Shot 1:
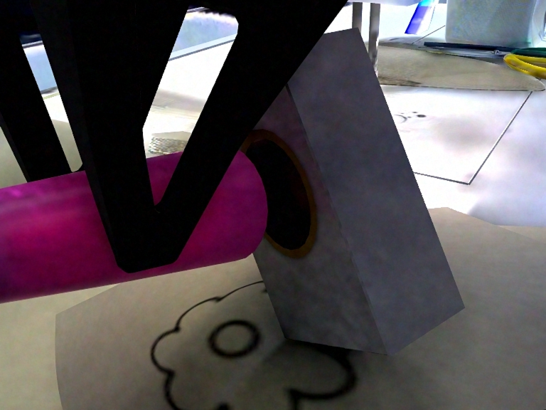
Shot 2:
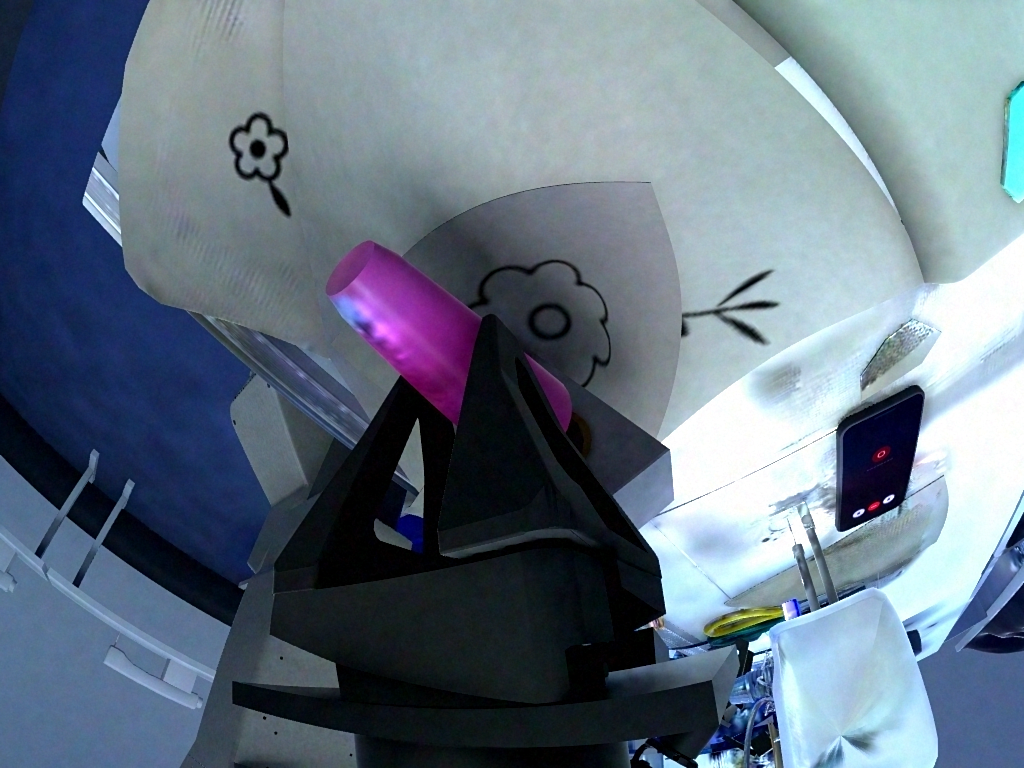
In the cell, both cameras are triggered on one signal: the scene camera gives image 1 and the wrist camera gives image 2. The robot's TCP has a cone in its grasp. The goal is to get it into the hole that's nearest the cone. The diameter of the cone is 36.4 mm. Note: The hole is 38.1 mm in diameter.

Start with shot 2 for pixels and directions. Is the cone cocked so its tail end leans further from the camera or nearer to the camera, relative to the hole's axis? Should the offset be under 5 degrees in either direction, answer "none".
Nearer
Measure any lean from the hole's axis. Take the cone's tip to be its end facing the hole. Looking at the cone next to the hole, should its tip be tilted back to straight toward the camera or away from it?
Its tip should be tilted back toward the camera.
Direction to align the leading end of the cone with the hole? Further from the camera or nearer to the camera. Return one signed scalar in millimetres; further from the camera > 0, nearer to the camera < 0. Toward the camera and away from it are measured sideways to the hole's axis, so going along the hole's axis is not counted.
3.1
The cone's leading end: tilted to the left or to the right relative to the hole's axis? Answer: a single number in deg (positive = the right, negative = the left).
17
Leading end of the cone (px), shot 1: (223, 203)
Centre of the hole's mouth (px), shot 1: (274, 195)
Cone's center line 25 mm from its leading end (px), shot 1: (156, 216)
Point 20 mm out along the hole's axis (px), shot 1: (221, 214)
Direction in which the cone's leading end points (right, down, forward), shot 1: [0.66, -0.14, 0.74]
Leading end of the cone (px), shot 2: (525, 418)
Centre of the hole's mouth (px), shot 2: (535, 446)
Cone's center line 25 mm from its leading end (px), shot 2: (486, 385)
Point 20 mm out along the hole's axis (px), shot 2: (520, 410)
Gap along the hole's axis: 18.0 mm
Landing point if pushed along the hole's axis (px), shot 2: (539, 451)
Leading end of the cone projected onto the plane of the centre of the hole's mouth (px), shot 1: (271, 186)
